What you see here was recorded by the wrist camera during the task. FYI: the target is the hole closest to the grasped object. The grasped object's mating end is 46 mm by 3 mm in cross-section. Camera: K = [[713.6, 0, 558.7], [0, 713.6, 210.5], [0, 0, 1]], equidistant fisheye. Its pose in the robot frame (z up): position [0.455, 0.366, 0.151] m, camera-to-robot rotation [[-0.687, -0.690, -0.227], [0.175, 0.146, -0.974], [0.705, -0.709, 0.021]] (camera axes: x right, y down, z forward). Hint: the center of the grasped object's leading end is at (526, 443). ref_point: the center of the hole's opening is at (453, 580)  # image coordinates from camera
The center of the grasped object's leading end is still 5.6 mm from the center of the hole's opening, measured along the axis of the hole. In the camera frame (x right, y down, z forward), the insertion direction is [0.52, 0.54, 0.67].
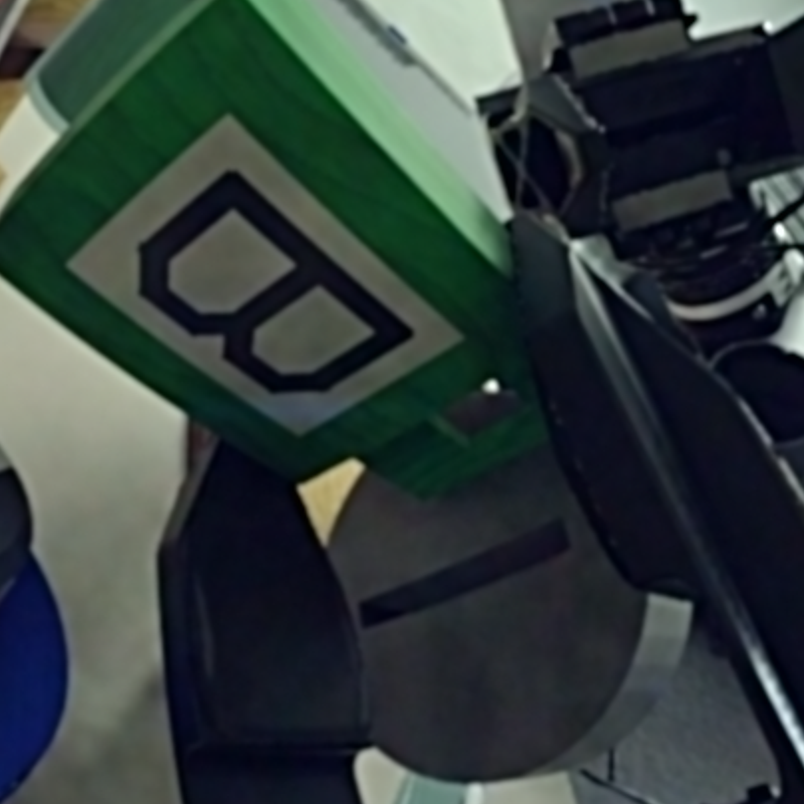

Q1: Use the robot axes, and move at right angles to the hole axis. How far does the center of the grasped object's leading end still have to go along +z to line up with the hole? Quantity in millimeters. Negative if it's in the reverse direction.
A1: -28.1

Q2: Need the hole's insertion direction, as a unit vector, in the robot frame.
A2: [-0.88, -0.48, 0.00]

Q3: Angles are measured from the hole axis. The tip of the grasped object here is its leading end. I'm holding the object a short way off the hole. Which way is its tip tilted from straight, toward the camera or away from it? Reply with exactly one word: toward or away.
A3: toward

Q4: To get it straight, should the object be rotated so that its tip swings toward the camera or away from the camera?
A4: Away from the camera

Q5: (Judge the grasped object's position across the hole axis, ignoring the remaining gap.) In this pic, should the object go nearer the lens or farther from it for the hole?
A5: Farther

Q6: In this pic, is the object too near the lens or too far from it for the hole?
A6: Too near

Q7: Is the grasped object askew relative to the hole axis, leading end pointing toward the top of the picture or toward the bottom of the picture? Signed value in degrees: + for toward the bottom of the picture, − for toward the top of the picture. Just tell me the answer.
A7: +7

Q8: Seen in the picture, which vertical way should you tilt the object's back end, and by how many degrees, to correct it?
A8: Down, 7°

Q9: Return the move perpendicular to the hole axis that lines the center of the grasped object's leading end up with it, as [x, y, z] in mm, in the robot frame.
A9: [-3.6, 6.6, -28.1]

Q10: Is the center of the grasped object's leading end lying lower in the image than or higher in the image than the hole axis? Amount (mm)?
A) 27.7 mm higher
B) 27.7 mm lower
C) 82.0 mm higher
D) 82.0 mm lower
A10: A

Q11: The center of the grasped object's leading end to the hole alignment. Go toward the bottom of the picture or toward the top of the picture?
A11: Down

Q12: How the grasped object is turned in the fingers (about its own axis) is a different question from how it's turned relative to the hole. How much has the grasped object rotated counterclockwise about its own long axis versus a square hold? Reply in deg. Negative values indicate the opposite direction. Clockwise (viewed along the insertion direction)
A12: -2

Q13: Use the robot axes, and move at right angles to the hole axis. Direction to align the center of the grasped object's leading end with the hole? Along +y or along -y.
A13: +y
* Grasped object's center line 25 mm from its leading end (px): (435, 373)
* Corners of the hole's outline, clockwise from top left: (358, 602), (562, 516), (571, 547), (361, 630)
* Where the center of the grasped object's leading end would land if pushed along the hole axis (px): (543, 452)
